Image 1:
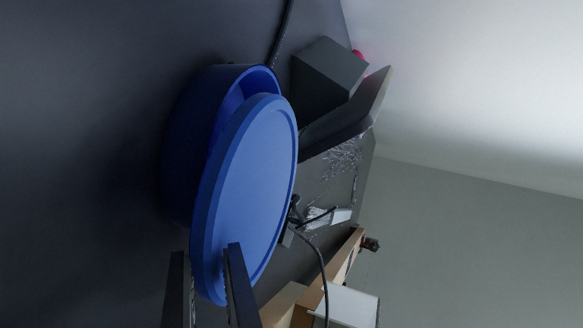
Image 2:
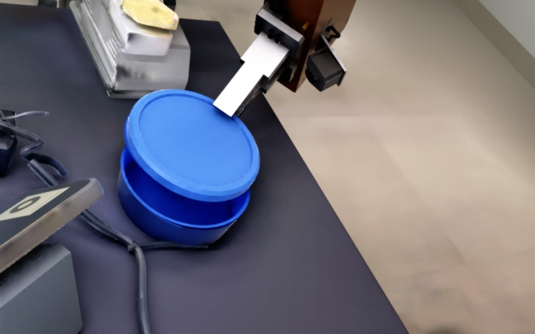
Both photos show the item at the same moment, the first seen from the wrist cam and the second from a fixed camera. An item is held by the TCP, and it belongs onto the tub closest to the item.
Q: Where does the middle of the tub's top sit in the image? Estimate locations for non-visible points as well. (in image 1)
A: (250, 156)
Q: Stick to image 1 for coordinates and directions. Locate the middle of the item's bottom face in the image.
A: (247, 195)
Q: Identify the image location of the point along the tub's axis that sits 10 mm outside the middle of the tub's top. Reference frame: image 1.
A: (268, 160)
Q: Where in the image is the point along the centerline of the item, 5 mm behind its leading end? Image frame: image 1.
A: (257, 197)
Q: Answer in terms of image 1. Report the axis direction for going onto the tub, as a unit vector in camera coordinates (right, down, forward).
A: [-0.94, -0.22, 0.28]
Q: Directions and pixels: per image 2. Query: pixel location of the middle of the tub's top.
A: (187, 174)
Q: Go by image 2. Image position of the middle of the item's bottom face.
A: (193, 145)
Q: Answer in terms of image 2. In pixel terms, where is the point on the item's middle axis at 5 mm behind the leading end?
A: (195, 140)
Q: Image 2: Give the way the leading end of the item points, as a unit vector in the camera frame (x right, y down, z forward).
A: [-0.40, 0.67, 0.63]
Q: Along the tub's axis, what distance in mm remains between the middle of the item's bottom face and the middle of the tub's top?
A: 7 mm
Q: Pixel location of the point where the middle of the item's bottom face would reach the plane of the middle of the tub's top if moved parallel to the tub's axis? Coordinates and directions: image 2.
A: (189, 153)
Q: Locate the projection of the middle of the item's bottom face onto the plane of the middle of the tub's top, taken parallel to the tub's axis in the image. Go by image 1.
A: (234, 191)
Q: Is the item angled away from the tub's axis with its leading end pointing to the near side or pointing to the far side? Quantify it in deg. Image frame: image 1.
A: 0°
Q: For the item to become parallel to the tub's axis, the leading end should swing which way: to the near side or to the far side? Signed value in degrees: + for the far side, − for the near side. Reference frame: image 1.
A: 0
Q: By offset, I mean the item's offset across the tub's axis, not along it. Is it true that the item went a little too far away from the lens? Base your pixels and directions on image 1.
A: No
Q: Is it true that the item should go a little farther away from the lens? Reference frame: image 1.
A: Yes
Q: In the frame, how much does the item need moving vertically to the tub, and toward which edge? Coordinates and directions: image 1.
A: 19 mm, toward the top edge
